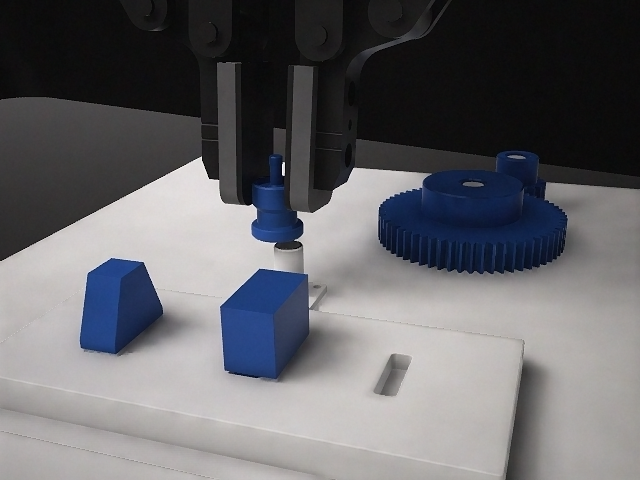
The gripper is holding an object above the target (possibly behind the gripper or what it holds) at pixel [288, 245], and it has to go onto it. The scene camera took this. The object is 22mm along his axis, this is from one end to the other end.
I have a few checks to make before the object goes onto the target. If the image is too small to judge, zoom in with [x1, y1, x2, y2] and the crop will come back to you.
[230, 140, 370, 280]
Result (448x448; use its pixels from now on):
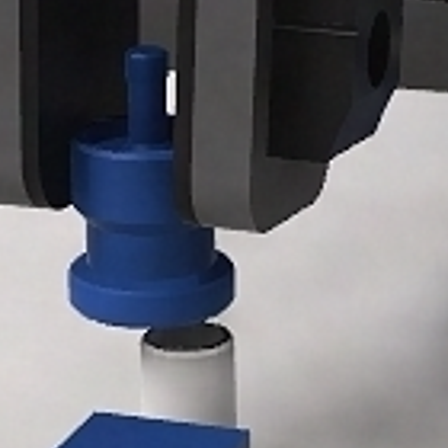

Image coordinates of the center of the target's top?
(187, 336)

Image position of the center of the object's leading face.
(152, 301)

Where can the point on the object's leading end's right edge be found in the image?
(235, 299)

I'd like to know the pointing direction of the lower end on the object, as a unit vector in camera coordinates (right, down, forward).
[0.00, 0.94, 0.35]

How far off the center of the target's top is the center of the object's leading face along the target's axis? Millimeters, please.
2.8 mm

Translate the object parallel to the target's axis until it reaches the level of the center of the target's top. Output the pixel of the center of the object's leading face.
(153, 331)

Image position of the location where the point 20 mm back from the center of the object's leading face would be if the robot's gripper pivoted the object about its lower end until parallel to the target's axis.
(144, 78)

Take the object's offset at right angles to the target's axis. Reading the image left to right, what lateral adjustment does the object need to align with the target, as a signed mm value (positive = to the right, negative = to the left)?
+2.9 mm

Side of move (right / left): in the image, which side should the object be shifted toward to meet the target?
Right

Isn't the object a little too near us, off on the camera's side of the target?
No

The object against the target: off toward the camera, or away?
away
